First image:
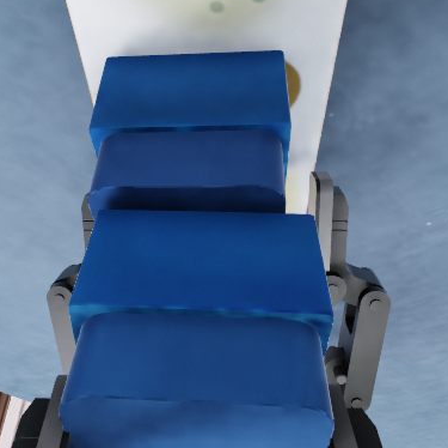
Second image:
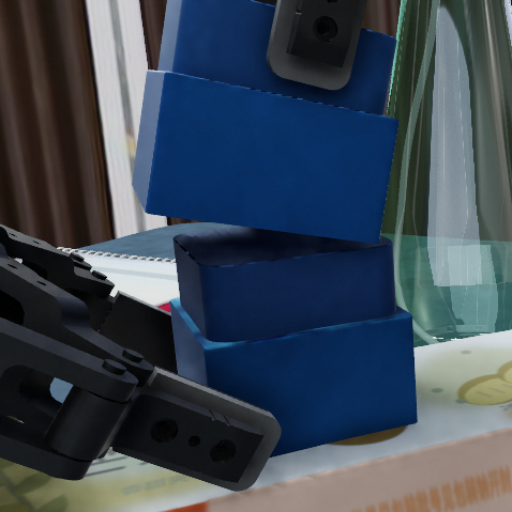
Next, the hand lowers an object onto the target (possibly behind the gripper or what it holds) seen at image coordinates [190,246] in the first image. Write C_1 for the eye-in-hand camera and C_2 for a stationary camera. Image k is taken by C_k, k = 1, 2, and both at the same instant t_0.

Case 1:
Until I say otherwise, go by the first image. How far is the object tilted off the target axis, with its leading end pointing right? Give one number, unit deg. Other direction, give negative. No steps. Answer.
0

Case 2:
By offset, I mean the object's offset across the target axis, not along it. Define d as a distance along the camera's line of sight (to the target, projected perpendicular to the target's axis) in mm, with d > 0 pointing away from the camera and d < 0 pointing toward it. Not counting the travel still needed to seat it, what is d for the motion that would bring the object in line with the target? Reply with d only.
-9.3

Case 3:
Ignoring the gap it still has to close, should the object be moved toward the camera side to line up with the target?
Yes

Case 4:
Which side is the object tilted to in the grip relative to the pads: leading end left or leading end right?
Right

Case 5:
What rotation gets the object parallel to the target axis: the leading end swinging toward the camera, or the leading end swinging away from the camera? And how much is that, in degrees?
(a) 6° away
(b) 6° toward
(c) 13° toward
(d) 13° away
c

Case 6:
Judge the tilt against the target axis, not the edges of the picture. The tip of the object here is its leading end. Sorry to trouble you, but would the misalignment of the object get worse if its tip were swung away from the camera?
Yes

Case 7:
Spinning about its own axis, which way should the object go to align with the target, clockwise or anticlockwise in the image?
It should go anticlockwise.

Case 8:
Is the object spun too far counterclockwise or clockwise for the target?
Clockwise
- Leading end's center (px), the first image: [204, 288]
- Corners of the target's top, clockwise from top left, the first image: [80, 187], [288, 184], [278, 292], [118, 291]
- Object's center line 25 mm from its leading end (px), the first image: [201, 351]
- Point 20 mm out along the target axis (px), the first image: [187, 300]
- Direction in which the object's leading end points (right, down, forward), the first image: [0.06, -0.61, 0.79]
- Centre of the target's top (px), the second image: [280, 238]
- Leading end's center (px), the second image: [250, 212]
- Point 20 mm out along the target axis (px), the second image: [275, 176]
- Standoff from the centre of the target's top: 10.0 mm
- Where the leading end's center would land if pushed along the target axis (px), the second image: [253, 244]
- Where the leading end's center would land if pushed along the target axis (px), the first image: [205, 262]
